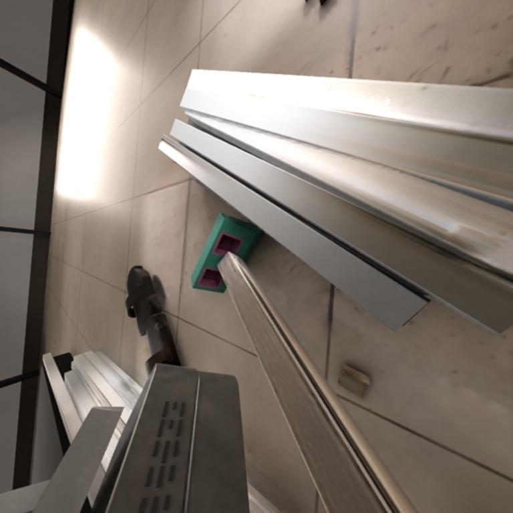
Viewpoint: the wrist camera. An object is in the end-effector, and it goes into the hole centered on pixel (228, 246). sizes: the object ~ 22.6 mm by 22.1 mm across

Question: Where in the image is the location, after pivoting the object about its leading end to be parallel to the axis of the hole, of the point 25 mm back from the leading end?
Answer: (235, 274)

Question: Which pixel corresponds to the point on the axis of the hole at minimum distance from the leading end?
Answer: (229, 249)

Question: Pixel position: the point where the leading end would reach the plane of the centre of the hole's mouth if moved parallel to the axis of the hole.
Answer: (228, 259)

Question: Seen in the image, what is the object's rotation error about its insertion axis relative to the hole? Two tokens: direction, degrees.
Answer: clockwise 13

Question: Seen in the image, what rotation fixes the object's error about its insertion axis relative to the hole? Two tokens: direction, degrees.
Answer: anticlockwise 13

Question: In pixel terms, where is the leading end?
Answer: (230, 262)

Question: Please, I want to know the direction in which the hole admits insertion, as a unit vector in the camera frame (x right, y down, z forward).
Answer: [-0.38, -0.48, 0.79]

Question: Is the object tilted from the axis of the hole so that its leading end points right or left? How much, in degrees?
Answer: 2 degrees left

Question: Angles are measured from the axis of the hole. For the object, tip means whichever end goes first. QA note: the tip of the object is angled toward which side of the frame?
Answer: Left

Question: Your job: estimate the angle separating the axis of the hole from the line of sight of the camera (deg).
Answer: 29

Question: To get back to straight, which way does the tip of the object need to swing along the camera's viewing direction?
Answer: Away from the camera

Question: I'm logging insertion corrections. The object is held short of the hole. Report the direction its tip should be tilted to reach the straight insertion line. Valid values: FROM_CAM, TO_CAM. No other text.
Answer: FROM_CAM

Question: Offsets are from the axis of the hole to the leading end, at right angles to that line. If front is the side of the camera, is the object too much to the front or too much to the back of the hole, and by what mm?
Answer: Too much to the back, 16 mm.

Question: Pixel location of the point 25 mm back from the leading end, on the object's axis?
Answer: (237, 274)
